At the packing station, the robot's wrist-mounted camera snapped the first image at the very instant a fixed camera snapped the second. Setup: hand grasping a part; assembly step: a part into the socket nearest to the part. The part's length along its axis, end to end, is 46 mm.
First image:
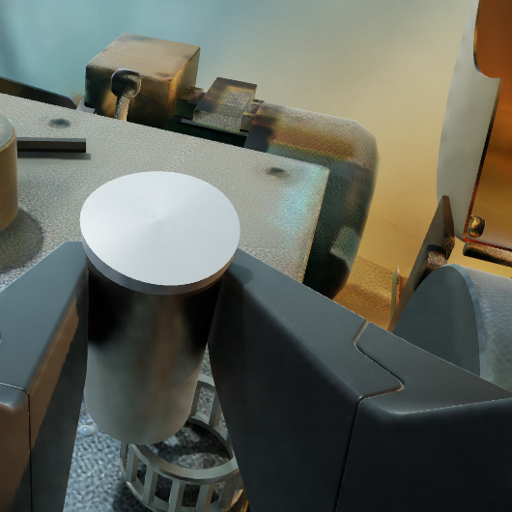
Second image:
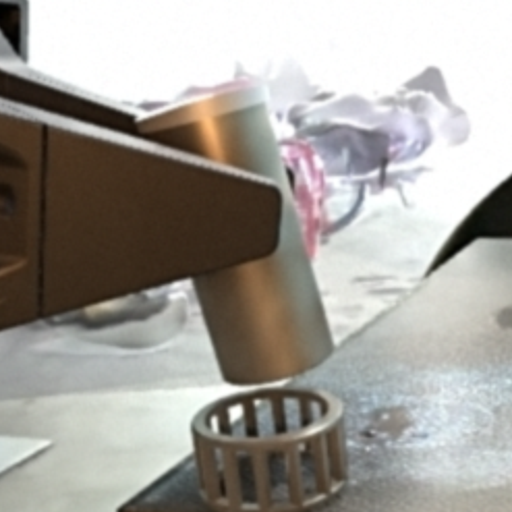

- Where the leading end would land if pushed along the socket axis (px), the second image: (282, 389)
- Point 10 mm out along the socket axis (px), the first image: (196, 384)

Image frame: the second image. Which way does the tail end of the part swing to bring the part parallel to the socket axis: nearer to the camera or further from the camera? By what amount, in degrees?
Nearer, 2.8 deg
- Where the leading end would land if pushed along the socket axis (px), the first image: (135, 411)
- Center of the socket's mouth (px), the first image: (189, 420)
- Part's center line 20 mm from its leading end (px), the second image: (246, 253)
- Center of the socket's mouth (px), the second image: (267, 412)
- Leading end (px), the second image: (279, 364)

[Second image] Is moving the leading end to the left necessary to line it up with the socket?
Yes

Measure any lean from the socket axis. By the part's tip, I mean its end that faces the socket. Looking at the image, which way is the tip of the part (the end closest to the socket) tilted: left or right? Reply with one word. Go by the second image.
right

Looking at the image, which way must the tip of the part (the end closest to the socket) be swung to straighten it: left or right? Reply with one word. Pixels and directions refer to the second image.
left

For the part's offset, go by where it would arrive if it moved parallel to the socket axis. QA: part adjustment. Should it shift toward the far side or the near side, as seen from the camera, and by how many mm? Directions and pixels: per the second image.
Near side, 10 mm
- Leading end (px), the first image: (137, 395)
